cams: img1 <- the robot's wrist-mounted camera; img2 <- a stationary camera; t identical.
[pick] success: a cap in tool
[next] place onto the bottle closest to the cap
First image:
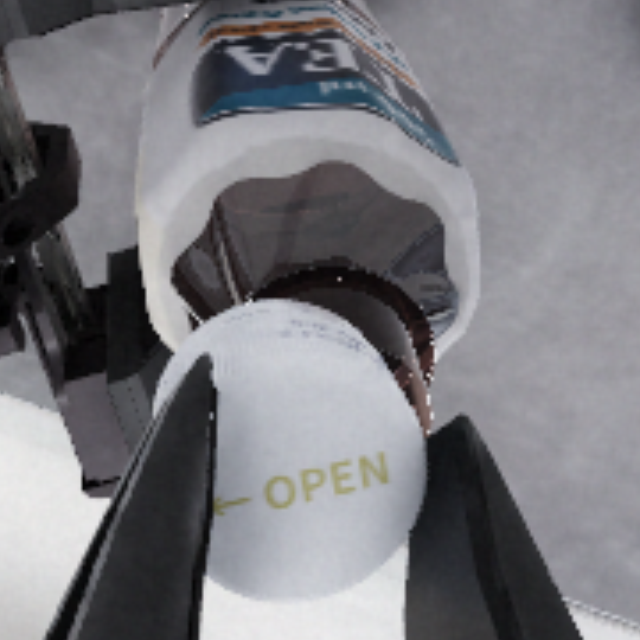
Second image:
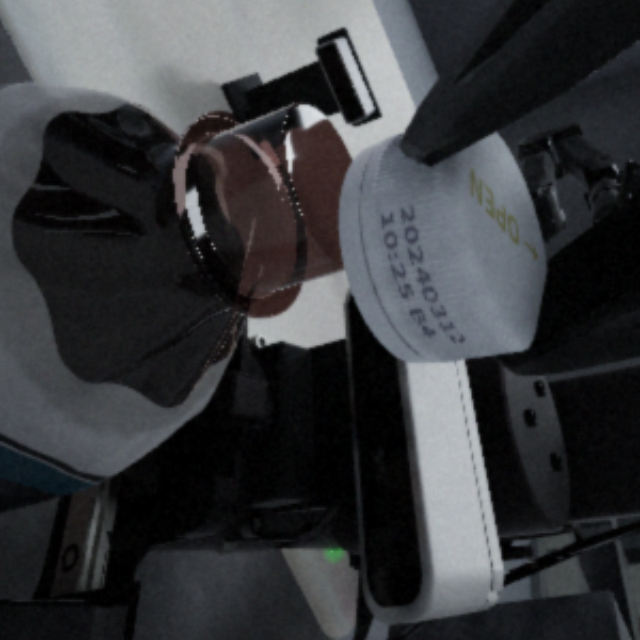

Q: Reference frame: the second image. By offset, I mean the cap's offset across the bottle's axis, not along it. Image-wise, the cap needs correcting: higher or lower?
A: Higher
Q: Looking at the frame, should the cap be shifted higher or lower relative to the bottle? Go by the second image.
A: Higher
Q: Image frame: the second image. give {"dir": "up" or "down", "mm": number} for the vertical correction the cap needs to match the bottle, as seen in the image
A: {"dir": "up", "mm": 11.9}
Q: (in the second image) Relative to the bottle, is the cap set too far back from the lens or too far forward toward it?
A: Too far back from the lens, 1.1 mm.
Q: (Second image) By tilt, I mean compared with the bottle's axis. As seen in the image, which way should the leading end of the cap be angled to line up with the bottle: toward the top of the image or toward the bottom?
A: bottom
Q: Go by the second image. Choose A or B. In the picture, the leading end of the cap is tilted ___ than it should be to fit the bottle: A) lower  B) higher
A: B
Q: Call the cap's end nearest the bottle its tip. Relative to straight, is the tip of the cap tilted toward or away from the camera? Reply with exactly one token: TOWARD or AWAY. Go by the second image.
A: AWAY
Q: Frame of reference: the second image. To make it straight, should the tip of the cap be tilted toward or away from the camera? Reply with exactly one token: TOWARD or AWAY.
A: TOWARD
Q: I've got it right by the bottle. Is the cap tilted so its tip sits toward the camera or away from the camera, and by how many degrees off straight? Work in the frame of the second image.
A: Tip away from the camera, 12°
